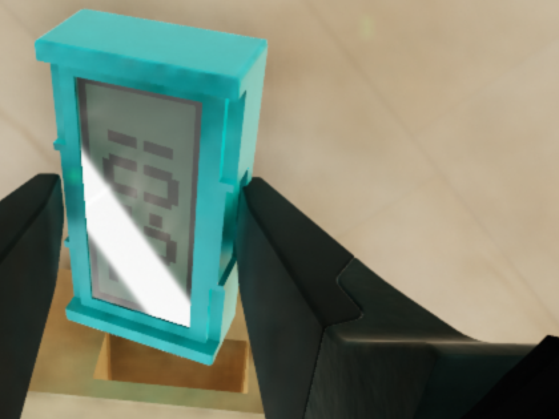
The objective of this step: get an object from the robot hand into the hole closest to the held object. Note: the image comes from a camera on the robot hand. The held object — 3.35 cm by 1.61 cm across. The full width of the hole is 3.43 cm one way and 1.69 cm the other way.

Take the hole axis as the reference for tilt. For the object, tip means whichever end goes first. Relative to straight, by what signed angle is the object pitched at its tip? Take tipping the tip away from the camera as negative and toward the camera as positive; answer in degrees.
-6°

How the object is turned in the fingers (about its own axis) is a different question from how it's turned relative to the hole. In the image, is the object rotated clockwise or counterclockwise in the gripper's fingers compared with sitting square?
clockwise

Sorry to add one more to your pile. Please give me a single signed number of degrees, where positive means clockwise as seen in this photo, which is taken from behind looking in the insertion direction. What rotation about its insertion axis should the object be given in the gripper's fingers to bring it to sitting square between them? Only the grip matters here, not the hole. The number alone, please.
-22

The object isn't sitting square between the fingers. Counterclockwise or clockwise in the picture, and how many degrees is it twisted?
Clockwise, 22°

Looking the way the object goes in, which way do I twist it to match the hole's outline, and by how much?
Counterclockwise, 16°

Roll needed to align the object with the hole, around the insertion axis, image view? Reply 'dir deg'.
ccw 16

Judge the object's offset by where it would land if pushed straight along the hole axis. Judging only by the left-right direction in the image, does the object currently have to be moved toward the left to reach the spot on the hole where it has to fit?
No

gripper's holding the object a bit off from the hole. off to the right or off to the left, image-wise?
to the left

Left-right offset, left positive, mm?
5.0 mm
